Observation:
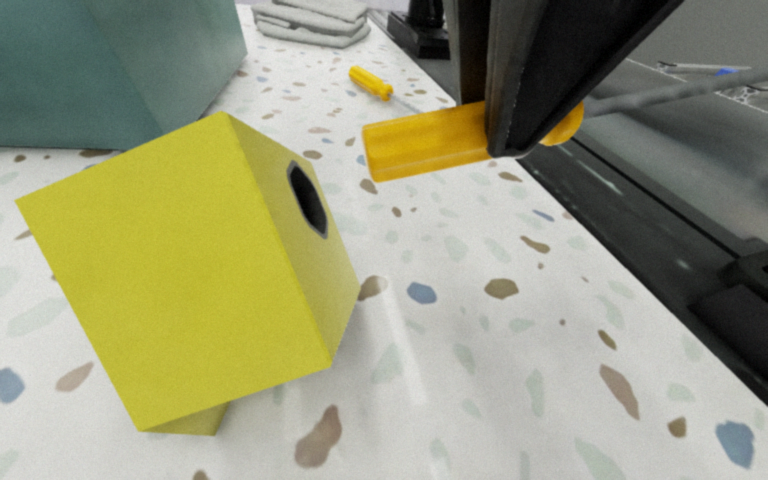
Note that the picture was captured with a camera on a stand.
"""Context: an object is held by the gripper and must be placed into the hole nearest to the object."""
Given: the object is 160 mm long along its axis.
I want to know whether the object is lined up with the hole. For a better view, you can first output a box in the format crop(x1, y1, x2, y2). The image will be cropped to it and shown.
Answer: crop(220, 20, 480, 280)
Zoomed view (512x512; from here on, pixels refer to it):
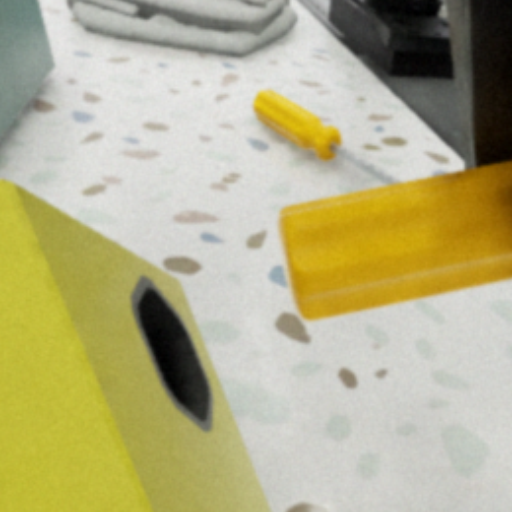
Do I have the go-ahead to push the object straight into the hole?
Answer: No. Tilt the object's back end 9° up in the image and 5° closer to the camera, pivoting on its leading end. Move the object 6.3 mm down in the image and 4.8 mm closer to the camera. Then push it straight in.
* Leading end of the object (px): (285,268)
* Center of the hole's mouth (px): (178,355)
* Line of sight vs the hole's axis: 74°
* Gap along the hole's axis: 20.3 mm
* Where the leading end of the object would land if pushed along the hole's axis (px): (168,315)
